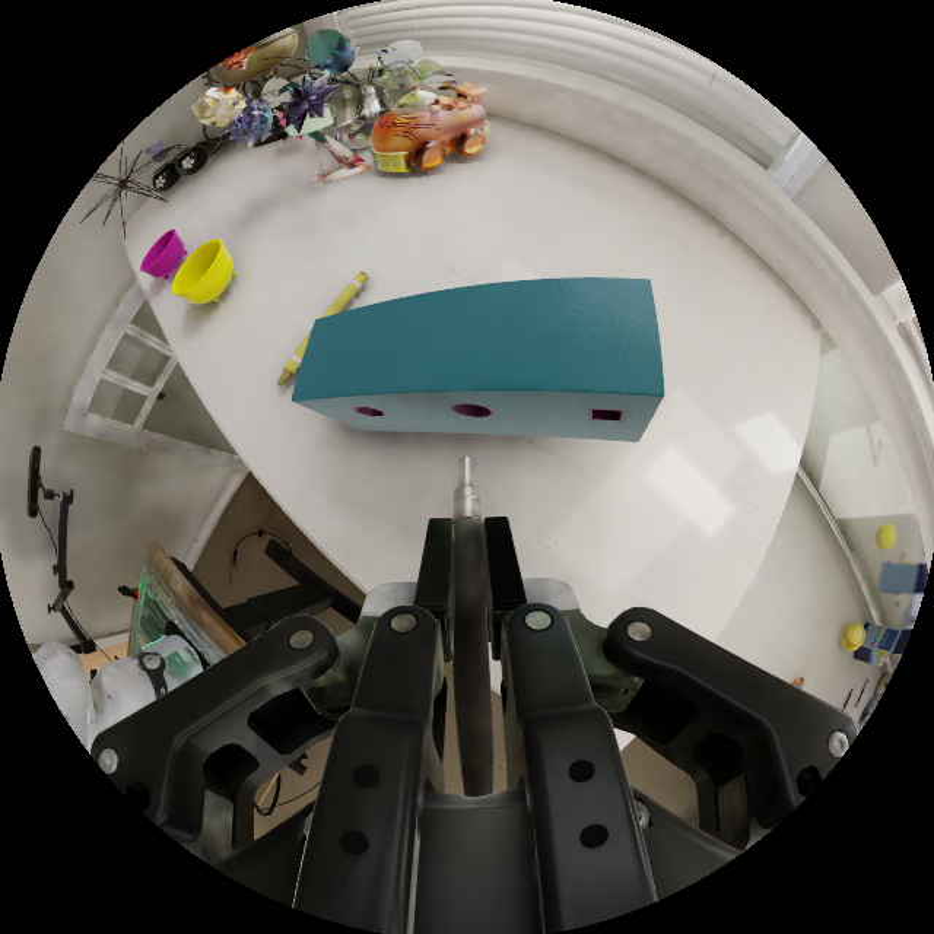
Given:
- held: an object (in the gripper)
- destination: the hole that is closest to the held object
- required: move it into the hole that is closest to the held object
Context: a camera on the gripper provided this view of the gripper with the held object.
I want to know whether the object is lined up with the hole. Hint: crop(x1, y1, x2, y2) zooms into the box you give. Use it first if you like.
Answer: crop(350, 370, 560, 580)
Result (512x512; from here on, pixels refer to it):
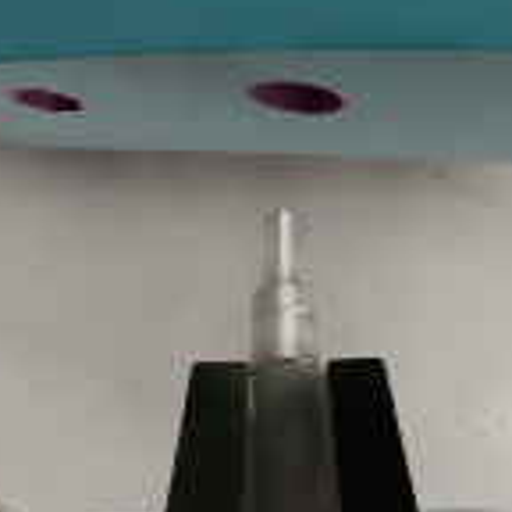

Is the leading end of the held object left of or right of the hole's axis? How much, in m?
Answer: 0.0000 m

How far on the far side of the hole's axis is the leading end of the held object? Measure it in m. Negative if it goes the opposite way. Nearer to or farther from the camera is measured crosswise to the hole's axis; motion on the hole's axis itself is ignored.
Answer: 0.0001

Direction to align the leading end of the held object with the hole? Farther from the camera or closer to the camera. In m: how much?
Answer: Closer, 0.0001 m

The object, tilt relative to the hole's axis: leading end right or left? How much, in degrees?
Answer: Left, 8°

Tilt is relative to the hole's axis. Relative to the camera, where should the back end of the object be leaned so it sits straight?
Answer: Away from the camera

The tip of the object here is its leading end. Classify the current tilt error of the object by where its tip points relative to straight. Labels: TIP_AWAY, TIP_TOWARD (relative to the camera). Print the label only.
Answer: TIP_AWAY
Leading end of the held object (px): [281, 219]
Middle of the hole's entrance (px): [297, 98]
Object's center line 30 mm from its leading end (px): [288, 430]
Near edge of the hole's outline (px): [299, 83]
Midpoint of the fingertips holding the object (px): [291, 433]
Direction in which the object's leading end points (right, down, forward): [-0.03, -0.90, 0.43]
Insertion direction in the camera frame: [0.13, -0.98, 0.13]
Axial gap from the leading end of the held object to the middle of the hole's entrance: 0.0179 m
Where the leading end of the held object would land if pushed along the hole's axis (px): [297, 98]
